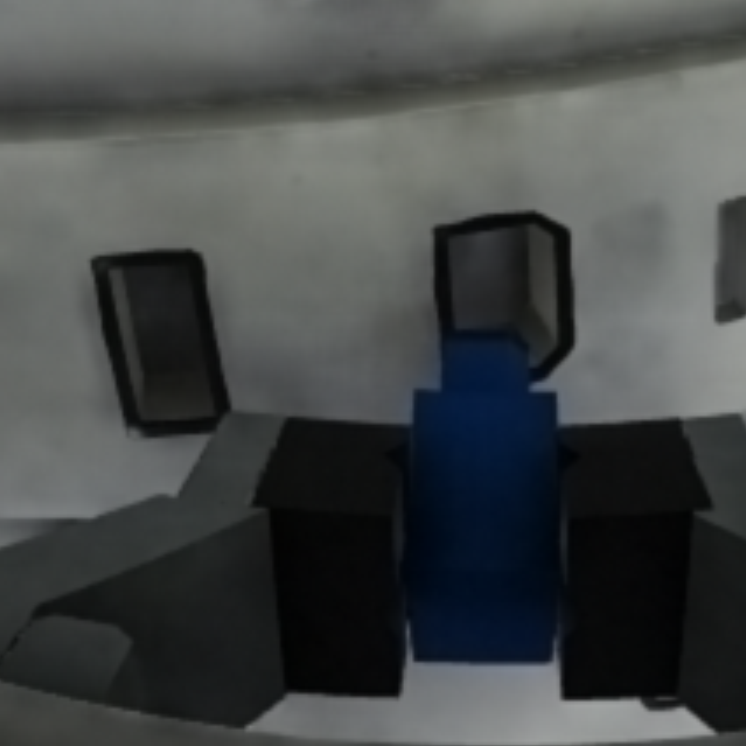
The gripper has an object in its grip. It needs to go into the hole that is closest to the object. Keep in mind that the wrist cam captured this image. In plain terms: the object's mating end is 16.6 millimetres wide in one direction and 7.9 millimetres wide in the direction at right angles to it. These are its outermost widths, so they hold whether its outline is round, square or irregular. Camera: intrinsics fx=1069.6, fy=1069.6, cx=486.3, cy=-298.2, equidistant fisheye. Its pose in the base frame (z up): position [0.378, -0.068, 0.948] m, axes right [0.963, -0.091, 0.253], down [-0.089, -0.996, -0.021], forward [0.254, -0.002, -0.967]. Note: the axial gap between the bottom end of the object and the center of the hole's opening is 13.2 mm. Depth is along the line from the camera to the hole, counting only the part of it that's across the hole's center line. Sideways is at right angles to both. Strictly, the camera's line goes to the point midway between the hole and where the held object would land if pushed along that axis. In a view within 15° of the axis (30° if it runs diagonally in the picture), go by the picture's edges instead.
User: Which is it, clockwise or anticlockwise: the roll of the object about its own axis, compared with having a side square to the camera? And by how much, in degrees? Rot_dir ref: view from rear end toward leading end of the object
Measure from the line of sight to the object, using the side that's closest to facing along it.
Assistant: 0 deg

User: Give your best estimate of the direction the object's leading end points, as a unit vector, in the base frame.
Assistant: [0.28, 0.29, -0.91]

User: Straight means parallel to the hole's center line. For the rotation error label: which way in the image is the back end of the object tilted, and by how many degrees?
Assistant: Left, 21°

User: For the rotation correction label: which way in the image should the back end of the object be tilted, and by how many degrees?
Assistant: Right, 21°

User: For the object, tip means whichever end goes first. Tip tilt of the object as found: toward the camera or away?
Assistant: As found, the tip is tilted 12° toward the camera.

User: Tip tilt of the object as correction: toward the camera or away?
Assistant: As correction, the tip should be tilted 12° away from the camera.

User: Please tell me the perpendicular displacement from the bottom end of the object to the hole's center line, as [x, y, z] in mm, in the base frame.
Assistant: [5.7, 0.1, 0.0]

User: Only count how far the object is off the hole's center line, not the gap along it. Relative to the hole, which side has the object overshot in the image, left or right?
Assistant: Left

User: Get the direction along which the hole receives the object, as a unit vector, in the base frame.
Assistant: [0.00, 0.00, -1.00]

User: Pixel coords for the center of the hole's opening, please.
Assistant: [506, 305]

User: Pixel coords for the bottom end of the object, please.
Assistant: [486, 381]

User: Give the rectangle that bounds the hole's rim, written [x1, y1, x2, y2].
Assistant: [448, 225, 560, 384]

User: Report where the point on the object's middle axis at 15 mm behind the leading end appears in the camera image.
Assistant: [484, 509]

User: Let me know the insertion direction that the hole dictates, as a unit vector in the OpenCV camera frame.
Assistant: [-0.25, 0.02, 0.97]

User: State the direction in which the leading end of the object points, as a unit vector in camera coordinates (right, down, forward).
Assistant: [0.01, -0.30, 0.96]

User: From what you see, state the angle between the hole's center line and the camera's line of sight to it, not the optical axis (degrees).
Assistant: 34

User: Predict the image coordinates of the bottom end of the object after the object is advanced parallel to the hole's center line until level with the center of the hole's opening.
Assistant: [455, 316]

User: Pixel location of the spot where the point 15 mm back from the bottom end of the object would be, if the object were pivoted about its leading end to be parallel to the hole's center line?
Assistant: [531, 472]
